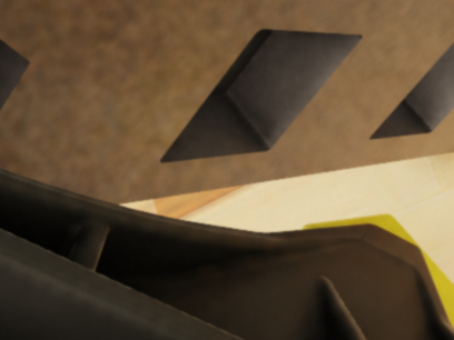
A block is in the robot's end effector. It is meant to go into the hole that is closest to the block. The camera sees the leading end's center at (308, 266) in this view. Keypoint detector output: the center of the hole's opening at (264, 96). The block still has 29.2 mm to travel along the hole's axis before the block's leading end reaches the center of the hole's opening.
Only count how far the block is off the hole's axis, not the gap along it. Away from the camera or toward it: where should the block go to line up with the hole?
Toward it

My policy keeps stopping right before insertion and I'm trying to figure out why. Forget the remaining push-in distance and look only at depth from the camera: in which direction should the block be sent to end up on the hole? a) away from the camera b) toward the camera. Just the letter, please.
b

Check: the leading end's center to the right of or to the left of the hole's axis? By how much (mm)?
left, 13.7 mm

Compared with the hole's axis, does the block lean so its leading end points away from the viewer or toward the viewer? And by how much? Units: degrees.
away, 8 degrees

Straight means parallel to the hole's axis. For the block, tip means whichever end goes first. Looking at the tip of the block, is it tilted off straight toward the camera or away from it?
Away

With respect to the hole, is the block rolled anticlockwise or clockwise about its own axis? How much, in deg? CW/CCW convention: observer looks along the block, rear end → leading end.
0 degrees

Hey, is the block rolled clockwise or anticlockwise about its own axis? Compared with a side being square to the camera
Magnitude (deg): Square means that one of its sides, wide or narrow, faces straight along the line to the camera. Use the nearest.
anticlockwise, 34 degrees
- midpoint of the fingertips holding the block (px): (344, 297)
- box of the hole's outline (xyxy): [157, 28, 364, 163]
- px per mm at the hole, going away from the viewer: 2.1
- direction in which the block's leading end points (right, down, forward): [-0.57, -0.66, 0.49]
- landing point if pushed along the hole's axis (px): (226, 158)
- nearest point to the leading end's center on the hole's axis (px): (354, 208)
